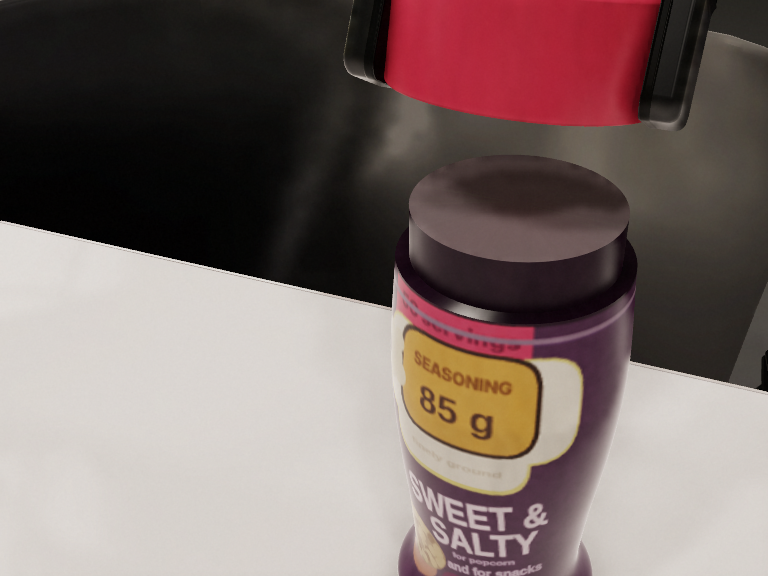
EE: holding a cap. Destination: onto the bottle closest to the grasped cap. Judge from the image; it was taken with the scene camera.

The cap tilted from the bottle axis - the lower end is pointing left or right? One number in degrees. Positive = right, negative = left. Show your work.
Lower end at [518, 93]
10 mm back along its center line: [527, 37]
If it were straight, that would be at [522, 39]
The difference has a component of 5.0 px right
At about 5.68 px/mm, that's 5.0 / 5.68 = 0.9 mm
Its tail end leans asin(0.9 / 10) = 5° that way, so its lower end points left
So: -5
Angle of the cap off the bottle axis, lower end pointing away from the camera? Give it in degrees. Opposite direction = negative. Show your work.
Lower end at [518, 93]
10 mm back along its center line: [527, 37]
If it were straight, that would be at [522, 39]
The difference has a component of 4.1 px away from the camera
At about 1.95 px/mm, that's 4.1 / 1.95 = 2.1 mm
Its tail end leans asin(2.1 / 10) = 12° that way, so its lower end points toward the camera
So: -12
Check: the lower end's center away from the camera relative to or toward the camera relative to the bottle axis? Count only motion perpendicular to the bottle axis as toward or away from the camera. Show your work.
Lower end at [518, 93], bottle at [518, 203]
Gap along the axis ≈ 21.2 mm
Pushed straight on, it lands at [512, 195]
Its miss has a component of 7.1 px away from the camera
Scale that way ≈ 2.49 px/mm
Offset = 7.1 / 2.49 = 2.9 mm
So: away
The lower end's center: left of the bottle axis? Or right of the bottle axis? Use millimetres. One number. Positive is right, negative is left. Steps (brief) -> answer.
Lower end at [518, 93], bottle at [518, 203]
Gap along the axis ≈ 21.2 mm
Pushed straight on, it lands at [512, 195]
Its miss has a component of 6.0 px left
Scale that way ≈ 5.21 px/mm
Offset = 6.0 / 5.21 = 1.2 mm
So: -1.2
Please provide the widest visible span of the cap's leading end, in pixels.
275 px
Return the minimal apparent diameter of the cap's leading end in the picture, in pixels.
51 px
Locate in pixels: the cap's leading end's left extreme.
[385, 76]
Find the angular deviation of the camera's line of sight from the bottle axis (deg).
61°
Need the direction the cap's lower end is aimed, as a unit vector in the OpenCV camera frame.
[-0.10, 0.92, 0.38]
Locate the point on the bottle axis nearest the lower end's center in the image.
[524, 99]
